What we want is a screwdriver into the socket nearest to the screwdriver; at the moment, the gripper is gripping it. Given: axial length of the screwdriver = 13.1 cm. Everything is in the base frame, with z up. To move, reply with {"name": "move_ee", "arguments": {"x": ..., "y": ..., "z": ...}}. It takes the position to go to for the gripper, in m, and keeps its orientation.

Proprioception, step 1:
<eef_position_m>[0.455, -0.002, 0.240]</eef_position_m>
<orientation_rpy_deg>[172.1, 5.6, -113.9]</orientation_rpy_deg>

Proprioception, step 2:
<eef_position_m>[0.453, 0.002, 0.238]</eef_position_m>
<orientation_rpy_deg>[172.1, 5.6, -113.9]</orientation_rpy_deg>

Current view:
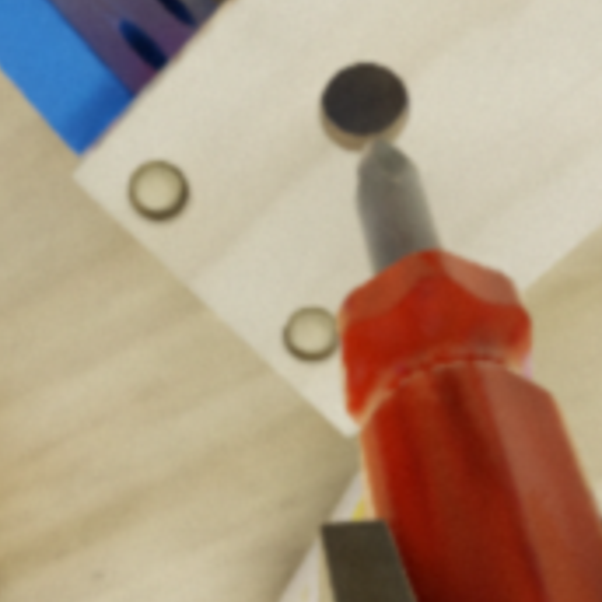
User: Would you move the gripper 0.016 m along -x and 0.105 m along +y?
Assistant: {"name": "move_ee", "arguments": {"x": 0.437, "y": 0.107, "z": 0.238}}
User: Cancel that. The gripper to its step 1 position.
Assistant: {"name": "move_ee", "arguments": {"x": 0.455, "y": -0.002, "z": 0.240}}
